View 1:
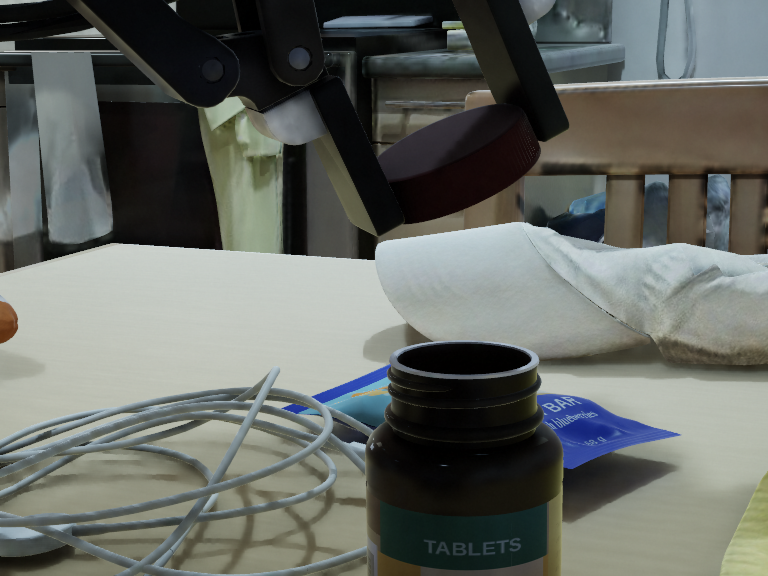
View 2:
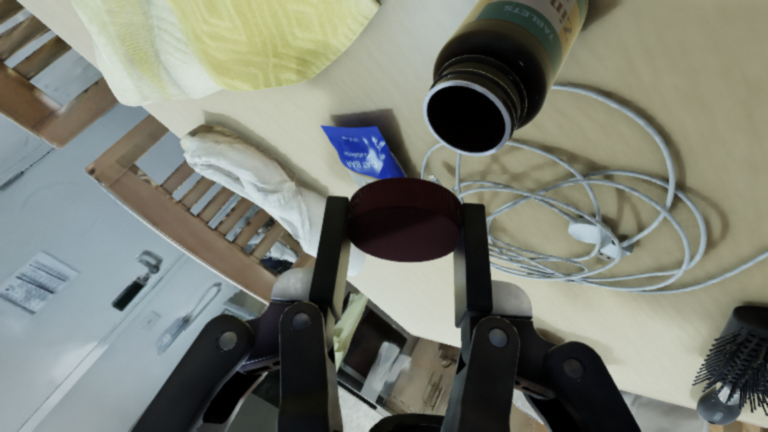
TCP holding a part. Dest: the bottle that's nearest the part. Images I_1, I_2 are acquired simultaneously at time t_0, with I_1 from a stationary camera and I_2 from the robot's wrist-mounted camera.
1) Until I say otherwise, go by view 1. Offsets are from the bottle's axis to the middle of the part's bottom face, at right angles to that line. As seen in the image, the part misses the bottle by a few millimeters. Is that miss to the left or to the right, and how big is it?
To the left, 1.0 mm
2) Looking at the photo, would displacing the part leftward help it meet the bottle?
No
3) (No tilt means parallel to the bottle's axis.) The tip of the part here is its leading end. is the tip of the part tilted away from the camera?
yes
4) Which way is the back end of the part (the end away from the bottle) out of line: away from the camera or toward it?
Toward it
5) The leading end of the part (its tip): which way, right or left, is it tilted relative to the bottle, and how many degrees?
Right, 22.1°
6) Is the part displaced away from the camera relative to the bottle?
Yes
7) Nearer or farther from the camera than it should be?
farther
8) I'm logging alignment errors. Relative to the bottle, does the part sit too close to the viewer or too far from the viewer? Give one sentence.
It sits too far from the viewer.
